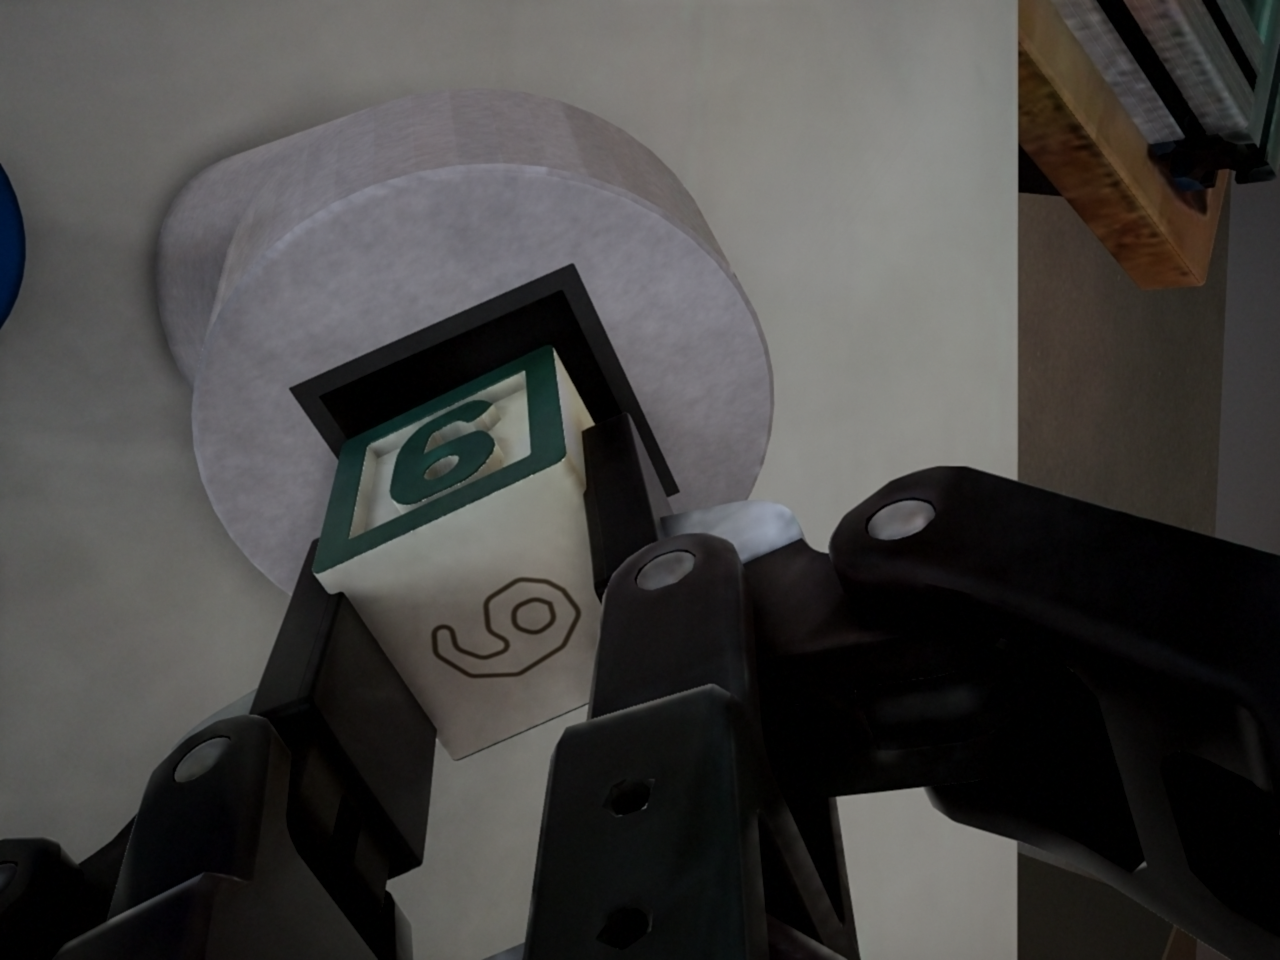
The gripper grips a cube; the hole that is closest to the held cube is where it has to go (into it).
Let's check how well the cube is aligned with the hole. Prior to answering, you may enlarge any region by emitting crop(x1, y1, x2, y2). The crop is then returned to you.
crop(140, 180, 790, 830)
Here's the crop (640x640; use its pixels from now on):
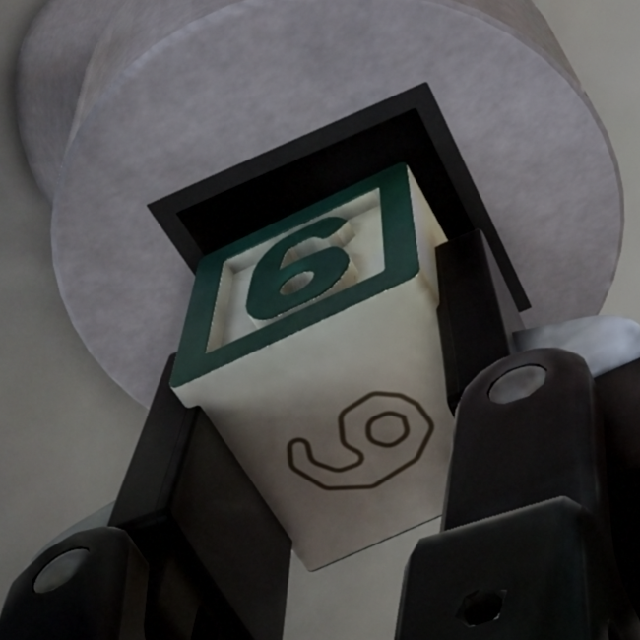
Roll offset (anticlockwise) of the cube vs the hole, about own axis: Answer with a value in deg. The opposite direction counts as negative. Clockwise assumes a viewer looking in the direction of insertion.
2
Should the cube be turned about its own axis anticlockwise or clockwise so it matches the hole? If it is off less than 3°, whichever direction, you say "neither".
neither
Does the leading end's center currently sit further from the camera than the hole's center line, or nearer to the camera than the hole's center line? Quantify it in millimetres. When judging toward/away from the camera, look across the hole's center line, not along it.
Further, 3.9 mm
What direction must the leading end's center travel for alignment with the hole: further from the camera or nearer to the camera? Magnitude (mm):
Nearer, 3.9 mm
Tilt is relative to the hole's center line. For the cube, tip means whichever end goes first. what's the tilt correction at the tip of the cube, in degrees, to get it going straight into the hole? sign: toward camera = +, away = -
+7°
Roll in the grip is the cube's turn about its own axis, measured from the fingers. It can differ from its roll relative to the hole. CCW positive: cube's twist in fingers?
+2°
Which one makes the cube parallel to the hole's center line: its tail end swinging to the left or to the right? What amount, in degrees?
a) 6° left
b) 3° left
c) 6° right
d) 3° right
d
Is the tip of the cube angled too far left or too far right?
Too far right
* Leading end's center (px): [355, 300]
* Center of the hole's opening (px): [351, 259]
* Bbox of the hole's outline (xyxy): [174, 107, 509, 390]
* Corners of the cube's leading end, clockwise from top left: [197, 258], [405, 159], [502, 340], [311, 426]
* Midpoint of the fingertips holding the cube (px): [361, 359]
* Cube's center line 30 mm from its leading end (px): [360, 434]
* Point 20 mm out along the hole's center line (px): [364, 353]
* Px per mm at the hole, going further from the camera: 6.2
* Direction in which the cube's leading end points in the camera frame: [-0.12, -0.49, 0.86]
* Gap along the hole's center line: 3.9 mm
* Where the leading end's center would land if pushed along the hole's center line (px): [353, 283]
